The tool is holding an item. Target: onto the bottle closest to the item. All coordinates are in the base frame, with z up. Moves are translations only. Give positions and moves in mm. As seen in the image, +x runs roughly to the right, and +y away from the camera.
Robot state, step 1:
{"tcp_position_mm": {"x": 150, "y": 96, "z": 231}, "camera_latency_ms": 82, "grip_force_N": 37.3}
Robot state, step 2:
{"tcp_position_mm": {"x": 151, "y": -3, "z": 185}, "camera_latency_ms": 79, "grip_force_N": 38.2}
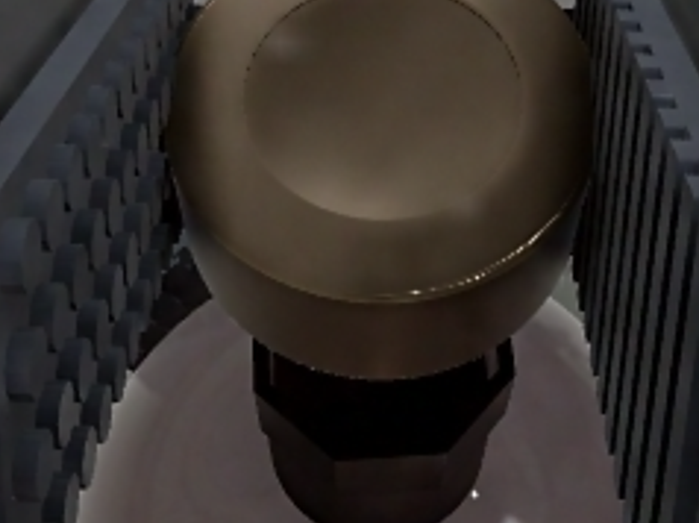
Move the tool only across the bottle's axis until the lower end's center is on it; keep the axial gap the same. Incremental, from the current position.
{"x": 0, "y": -2, "z": 0}
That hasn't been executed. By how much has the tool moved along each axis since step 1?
{"x": 1, "y": -99, "z": -46}
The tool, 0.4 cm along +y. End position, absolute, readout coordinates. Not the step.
{"x": 151, "y": 1, "z": 185}
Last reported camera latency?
79 ms
